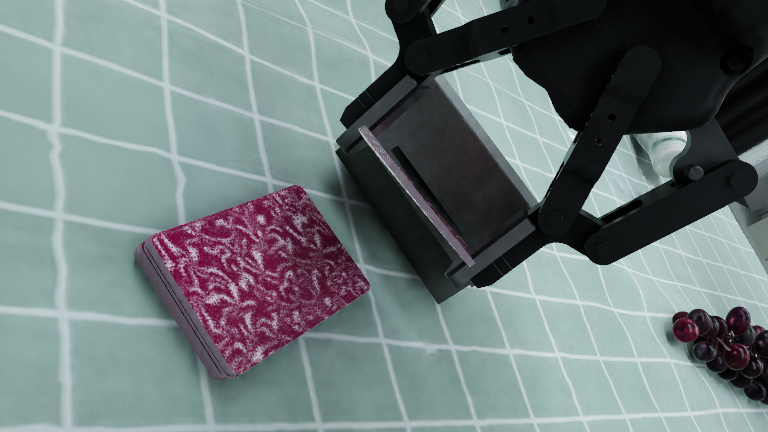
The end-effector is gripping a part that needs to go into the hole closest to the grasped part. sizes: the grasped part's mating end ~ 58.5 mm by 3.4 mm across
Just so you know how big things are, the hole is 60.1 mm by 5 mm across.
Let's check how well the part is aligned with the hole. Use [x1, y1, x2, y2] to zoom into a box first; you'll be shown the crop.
[270, 80, 520, 330]
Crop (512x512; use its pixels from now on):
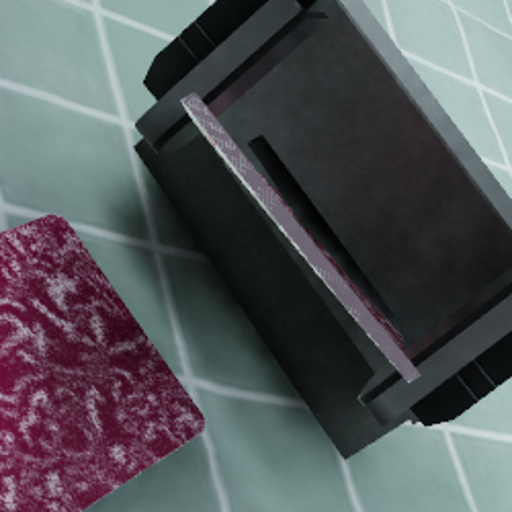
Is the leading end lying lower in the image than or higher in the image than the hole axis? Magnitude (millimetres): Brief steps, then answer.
Leading end at (310, 239), hole at (329, 244)
Gap along the axis ≈ 12.2 mm
Pushed straight in, it lands at (325, 235)
Its miss has a component of 10.6 px toward the top of the picture
Scale that way ≈ 4.45 px/mm
Offset = 10.6 / 4.45 = 2.4 mm
So: Higher, 2.4 mm
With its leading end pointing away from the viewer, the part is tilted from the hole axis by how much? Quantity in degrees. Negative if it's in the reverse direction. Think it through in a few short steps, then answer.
If it were straight, the part would be seen about 17° from end-on
It's seen about 1° from end-on
Its rear end leans 17 - 1 = 16° toward the viewer, so its leading end points away from the viewer
So: +16
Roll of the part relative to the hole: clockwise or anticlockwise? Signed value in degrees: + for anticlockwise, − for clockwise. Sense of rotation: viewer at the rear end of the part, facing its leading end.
+4
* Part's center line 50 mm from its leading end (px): (304, 238)
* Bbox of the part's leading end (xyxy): [222, 146, 400, 333]
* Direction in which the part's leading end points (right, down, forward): [0.07, -0.02, 1.00]
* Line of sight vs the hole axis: 16 degrees
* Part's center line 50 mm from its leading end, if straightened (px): (236, 263)
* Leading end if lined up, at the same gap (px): (315, 249)
